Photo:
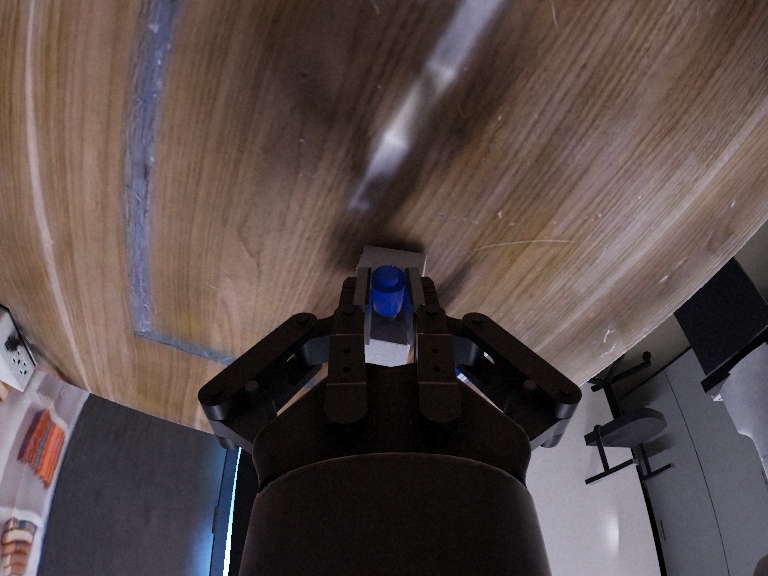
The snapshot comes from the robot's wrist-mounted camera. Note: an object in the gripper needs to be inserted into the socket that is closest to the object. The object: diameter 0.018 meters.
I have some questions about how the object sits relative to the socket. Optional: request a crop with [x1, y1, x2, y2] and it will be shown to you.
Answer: [340, 230, 440, 330]
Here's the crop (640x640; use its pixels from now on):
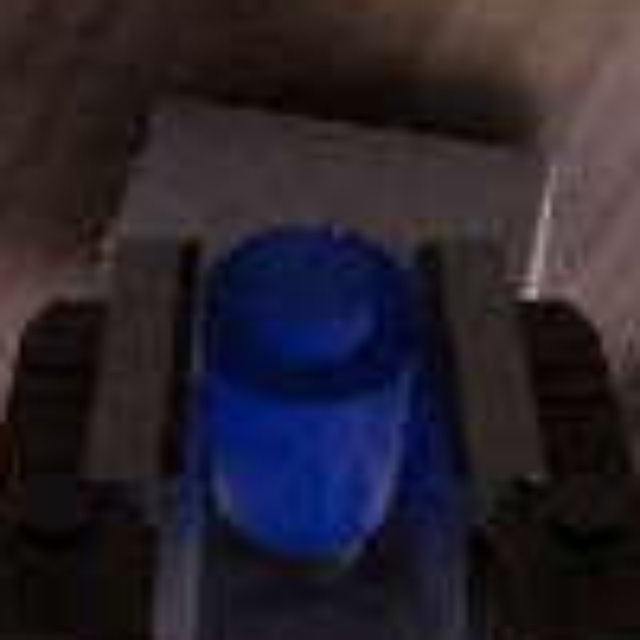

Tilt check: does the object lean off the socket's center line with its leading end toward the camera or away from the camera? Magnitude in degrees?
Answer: Away, 9 deg

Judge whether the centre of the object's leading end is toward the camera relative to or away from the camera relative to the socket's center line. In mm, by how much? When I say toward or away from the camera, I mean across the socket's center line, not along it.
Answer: Away, 2.0 mm

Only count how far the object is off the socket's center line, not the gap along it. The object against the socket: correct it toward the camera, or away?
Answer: toward the camera
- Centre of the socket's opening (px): (245, 522)
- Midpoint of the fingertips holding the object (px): (309, 384)
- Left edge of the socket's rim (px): (127, 519)
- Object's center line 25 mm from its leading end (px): (310, 301)
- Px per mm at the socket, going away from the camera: 8.8
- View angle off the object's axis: 34 deg
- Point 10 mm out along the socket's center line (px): (246, 442)
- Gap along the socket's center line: 3.2 mm
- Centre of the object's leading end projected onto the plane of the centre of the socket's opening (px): (304, 506)
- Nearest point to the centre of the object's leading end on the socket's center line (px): (245, 497)
